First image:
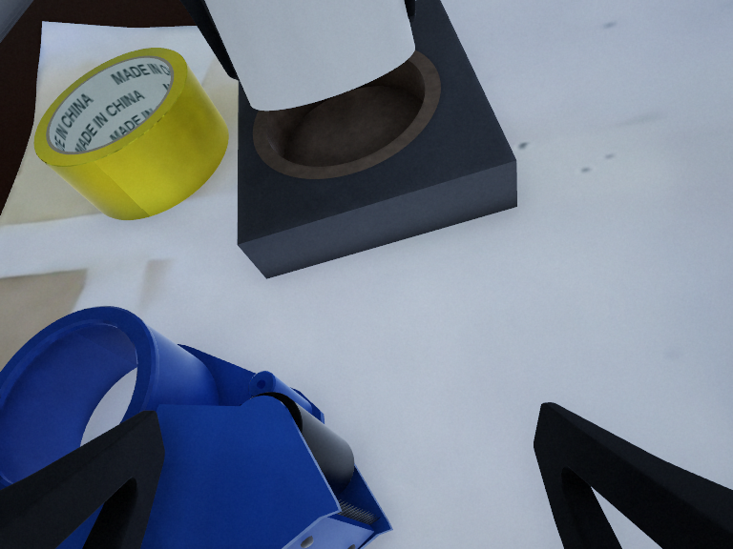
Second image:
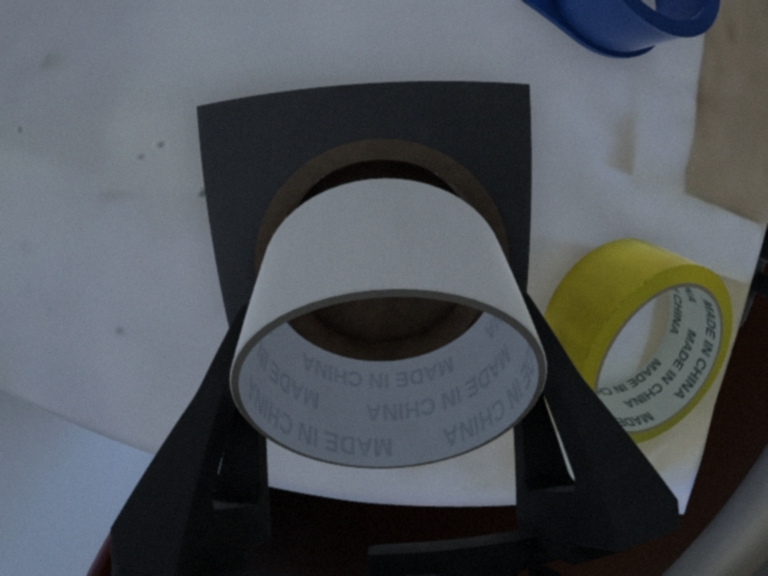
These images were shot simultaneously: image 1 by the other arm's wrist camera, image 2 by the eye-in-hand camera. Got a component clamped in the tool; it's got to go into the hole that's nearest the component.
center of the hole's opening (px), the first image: (342,104)
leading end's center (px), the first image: (331,74)
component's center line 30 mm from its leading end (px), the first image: (308,4)
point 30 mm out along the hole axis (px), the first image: (322,50)
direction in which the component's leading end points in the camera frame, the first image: [0.29, 0.78, 0.56]
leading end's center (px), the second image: (383,289)
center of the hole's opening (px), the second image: (382,272)
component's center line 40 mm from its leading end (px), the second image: (389,391)
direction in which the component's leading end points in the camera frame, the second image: [-0.04, -0.66, 0.75]
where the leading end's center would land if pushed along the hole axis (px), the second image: (382,273)
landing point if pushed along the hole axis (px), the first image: (342,103)
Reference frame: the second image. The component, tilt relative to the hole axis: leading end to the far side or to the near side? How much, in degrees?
near side, 21°
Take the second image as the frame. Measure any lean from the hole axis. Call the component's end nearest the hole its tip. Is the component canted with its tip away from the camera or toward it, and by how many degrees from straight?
Tip toward the camera, 21°
